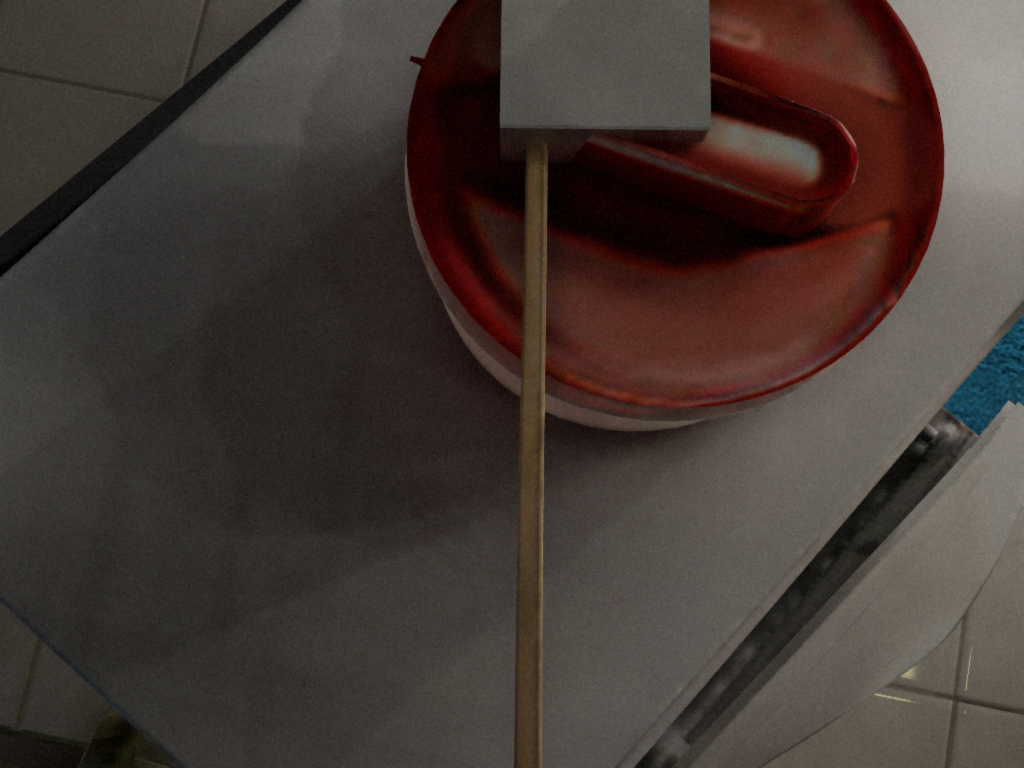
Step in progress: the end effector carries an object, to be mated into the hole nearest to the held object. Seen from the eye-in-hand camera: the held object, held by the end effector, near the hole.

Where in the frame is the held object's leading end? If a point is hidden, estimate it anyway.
[536, 147]
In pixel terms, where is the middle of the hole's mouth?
[535, 153]
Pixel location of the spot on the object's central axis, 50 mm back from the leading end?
[534, 373]
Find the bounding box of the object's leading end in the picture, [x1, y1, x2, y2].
[525, 143, 547, 152]
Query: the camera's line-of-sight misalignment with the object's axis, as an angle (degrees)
59.9 degrees
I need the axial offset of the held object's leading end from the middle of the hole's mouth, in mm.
1 mm
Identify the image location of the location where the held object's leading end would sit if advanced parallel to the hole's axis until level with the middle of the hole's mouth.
[536, 142]
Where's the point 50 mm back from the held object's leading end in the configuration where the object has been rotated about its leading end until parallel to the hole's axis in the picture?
[534, 380]
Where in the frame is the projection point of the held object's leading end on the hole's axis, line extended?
[534, 159]
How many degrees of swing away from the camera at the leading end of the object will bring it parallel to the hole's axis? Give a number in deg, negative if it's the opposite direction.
-7.6
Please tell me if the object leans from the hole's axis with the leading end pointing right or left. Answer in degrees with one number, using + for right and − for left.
0.1
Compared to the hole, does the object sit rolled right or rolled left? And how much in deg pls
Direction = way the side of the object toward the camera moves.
left, 7.3 degrees
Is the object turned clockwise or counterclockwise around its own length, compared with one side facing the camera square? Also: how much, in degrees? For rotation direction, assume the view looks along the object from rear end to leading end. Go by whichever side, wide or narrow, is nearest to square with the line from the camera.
counterclockwise, 6.1 degrees
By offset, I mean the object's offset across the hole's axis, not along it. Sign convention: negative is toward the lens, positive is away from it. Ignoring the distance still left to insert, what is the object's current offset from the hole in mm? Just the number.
-6
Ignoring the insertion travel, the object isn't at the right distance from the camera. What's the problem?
It's too close to the camera.
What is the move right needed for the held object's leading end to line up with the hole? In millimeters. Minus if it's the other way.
0
